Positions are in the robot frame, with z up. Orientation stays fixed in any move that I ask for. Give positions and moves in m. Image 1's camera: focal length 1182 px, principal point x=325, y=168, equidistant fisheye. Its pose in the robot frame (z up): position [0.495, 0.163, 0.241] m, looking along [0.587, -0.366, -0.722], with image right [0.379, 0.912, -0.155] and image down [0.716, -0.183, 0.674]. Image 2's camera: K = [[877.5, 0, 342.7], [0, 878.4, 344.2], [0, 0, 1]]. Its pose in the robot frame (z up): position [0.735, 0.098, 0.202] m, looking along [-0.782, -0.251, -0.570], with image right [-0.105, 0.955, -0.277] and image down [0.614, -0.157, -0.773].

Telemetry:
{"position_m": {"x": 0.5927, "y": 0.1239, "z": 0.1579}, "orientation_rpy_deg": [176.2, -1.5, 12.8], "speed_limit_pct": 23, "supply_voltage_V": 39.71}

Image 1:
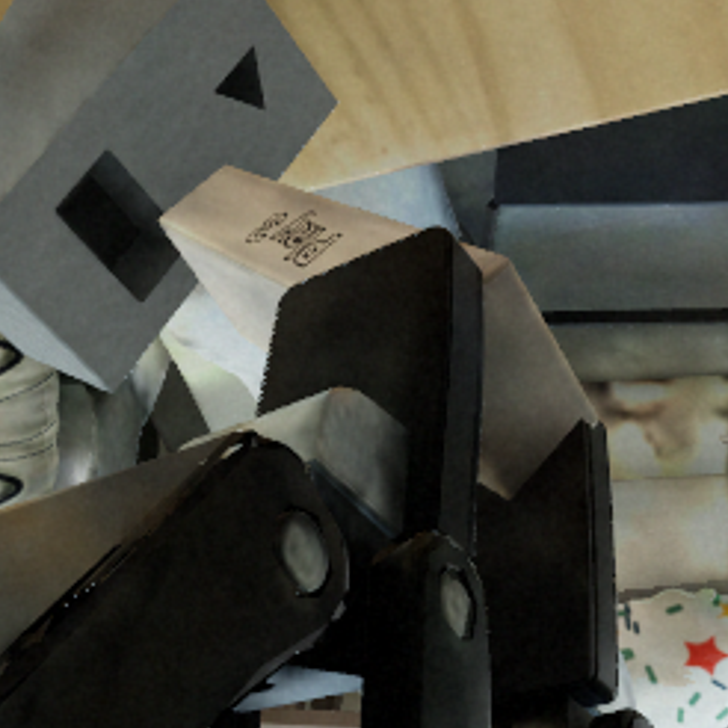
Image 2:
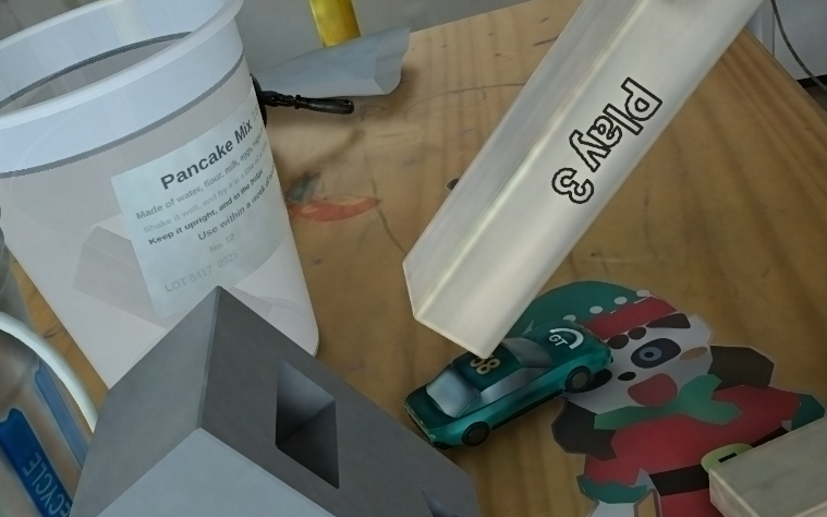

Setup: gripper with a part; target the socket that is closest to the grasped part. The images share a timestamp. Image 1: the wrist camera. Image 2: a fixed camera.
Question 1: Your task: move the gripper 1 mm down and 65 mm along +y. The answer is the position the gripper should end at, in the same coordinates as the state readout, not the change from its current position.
{"x": 0.5927, "y": 0.1889, "z": 0.1569}
